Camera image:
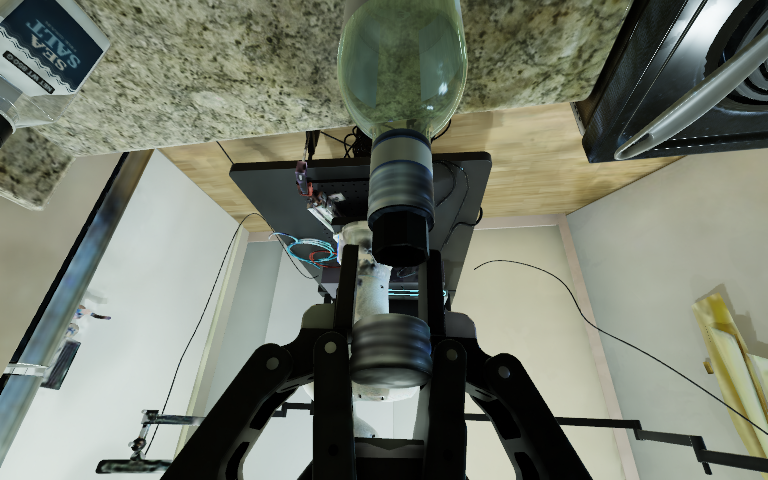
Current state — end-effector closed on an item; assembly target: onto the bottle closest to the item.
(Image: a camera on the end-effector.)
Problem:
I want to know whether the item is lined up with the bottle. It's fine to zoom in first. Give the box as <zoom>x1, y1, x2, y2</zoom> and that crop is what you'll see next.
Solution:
<zoom>250, 160, 490, 400</zoom>
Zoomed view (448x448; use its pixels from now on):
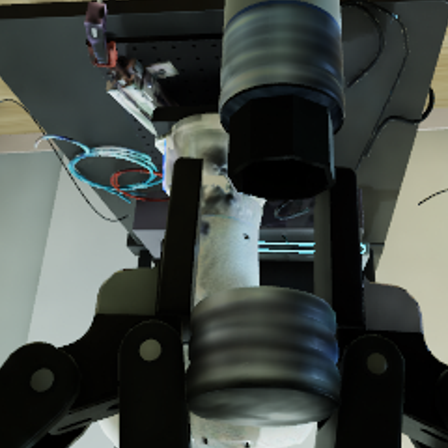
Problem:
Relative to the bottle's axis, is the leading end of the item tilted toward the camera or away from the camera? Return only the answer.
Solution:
Away
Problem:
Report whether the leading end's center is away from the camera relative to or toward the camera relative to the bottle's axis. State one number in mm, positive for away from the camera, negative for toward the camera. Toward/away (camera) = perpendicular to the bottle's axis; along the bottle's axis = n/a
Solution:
+4
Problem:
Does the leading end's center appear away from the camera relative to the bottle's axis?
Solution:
Yes
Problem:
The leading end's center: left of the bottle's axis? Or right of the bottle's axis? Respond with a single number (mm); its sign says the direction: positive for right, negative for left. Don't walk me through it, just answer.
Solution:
-4
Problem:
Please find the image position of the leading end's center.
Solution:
[263, 315]
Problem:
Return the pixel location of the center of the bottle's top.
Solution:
[281, 180]
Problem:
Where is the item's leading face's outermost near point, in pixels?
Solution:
[262, 284]
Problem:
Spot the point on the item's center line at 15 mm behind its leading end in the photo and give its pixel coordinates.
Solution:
[262, 391]
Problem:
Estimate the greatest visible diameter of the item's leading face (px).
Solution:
145 px
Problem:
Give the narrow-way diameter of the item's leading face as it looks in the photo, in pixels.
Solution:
56 px
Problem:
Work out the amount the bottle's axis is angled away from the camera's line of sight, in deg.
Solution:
65 deg
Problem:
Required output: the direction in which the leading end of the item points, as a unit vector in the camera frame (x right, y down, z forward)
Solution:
[0.02, -0.80, 0.61]
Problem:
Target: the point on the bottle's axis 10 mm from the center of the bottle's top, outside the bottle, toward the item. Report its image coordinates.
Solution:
[281, 222]
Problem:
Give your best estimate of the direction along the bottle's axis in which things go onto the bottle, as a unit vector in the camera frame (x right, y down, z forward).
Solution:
[0.03, -0.88, 0.47]
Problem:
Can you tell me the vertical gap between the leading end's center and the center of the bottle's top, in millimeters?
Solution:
29 mm
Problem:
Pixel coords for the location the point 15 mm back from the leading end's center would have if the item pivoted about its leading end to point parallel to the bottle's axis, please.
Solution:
[261, 394]
